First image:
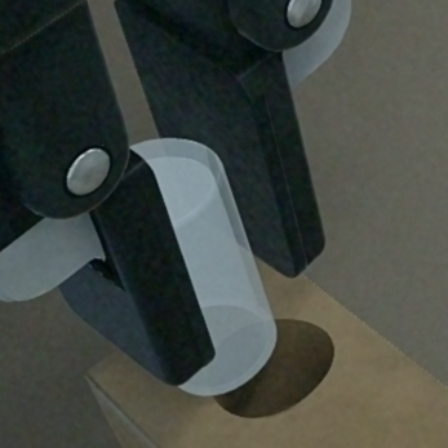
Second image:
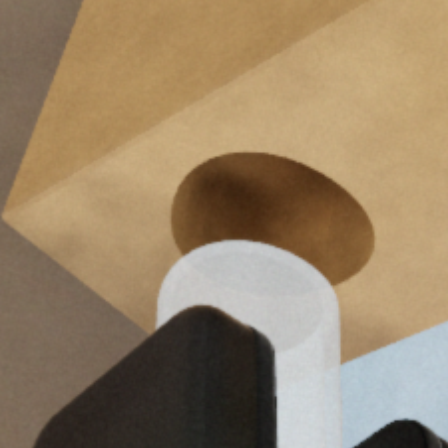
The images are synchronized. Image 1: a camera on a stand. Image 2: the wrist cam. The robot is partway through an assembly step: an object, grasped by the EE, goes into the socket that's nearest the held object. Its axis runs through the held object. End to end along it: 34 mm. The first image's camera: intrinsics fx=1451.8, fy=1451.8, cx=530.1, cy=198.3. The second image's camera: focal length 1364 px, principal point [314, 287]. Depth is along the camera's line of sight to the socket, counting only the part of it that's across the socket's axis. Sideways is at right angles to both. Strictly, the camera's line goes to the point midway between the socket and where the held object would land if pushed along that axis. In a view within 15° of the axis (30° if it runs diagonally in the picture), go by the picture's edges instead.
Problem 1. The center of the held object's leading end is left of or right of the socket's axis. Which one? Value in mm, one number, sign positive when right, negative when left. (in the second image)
-0.7
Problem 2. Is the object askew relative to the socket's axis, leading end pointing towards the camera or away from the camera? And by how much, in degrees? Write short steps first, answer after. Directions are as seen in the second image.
If it were straight, the object would be seen about 51° from end-on
It's seen about 45° from end-on
Its tail end leans 51 - 45 = 6° towards the camera, so its leading end points away from the camera
Answer: Away, 6°
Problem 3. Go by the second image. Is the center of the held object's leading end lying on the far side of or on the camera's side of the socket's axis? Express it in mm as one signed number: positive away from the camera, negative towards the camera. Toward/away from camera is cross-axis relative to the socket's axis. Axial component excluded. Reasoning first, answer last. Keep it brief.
The second image: leading end at [245, 307], socket at [269, 229]
The first image: leading end at [217, 344], socket at [269, 365]
Let g be the gap along the axis, d the offset away from the second image's camera, and s the offset to the right in the second image
s ≈ -0.7 mm
In the second image it looks 7.1 mm out along the axis: 0.73 g + 0.68 d = 7.1
In the first image it looks -5.4 mm across the axis (right is positive): -0.88 d - 0.48 s = -5.4
Solving: g = 3.7 mm, d = 6.5 mm
Answer: 6.5
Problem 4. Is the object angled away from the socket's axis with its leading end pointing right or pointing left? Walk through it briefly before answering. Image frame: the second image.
Leading end at [245, 307]
10 mm back along its center line: [244, 393]
If it were straight, that would be at [226, 399]
The difference has a component of 16.1 px right
At about 12.22 px/mm, that's 16.1 / 12.22 = 1.3 mm
Its tail end leans asin(1.3 / 10) = 7° that way, so its leading end points left
Answer: Left
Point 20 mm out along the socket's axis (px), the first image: [229, 261]
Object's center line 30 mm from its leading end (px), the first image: [167, 204]
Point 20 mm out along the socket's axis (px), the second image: [231, 419]
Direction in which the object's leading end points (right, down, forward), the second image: [-0.03, -0.69, 0.72]
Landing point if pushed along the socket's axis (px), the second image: [251, 277]
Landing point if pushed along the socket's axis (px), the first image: [224, 362]
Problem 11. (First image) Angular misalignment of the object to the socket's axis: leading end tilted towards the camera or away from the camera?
Away
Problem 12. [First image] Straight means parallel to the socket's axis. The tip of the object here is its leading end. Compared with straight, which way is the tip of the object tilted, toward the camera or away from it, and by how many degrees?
Away from the camera, 10°
